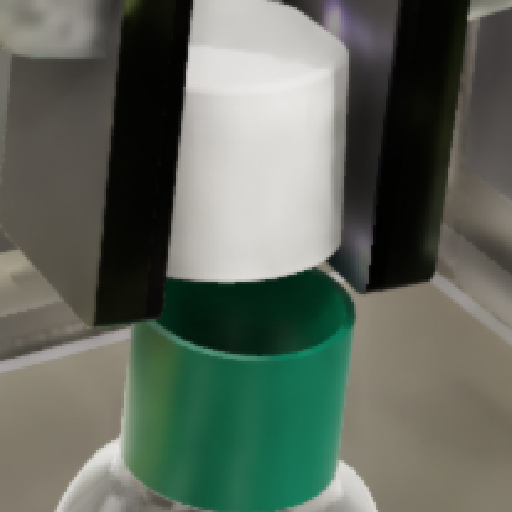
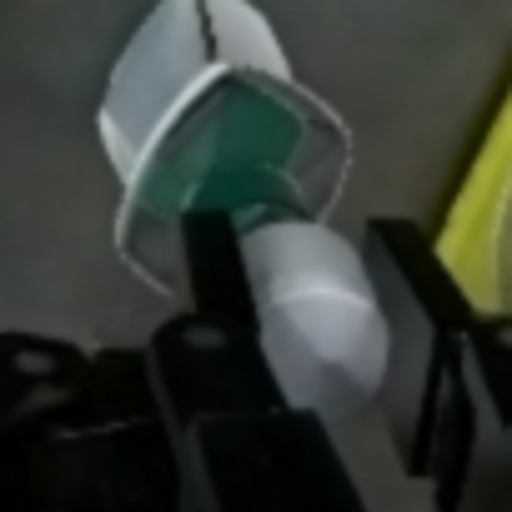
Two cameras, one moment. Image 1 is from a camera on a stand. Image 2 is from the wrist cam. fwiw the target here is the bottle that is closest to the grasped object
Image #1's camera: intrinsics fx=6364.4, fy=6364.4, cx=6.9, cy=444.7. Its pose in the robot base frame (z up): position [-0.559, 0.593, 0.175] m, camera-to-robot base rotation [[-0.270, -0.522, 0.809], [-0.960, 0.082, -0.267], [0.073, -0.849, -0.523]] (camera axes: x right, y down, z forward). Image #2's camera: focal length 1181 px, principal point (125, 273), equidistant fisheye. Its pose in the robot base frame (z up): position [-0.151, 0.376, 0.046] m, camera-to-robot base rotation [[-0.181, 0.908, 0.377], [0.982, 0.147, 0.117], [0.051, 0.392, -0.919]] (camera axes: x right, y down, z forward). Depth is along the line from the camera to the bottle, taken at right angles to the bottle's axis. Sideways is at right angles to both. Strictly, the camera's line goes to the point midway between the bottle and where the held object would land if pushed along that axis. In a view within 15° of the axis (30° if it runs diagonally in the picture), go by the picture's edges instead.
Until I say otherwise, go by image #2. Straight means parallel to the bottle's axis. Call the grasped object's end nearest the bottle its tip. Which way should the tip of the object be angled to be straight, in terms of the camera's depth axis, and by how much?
Away from the camera, 7°
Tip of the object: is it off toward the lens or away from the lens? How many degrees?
Toward the lens, 7°
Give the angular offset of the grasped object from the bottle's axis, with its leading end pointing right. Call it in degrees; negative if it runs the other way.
3
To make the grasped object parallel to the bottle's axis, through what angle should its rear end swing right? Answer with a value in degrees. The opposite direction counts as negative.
3
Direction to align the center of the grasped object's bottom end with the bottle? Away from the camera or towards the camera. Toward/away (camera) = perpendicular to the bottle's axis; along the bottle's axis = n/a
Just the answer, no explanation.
towards
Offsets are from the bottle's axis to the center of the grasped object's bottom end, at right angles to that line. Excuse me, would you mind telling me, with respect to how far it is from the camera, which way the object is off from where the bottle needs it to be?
Too far from the camera
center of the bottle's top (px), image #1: (244, 303)
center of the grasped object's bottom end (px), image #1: (216, 232)
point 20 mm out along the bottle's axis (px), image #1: (265, 110)
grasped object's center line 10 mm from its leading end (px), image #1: (219, 130)
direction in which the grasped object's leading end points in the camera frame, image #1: [-0.02, 0.91, 0.42]
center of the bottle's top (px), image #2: (261, 261)
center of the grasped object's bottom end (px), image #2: (287, 290)
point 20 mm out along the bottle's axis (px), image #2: (284, 317)
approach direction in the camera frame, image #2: [-0.05, -0.39, 0.92]
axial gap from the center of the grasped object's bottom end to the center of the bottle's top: 0.0070 m
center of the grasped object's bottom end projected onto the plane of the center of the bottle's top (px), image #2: (279, 271)
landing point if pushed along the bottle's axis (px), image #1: (209, 299)
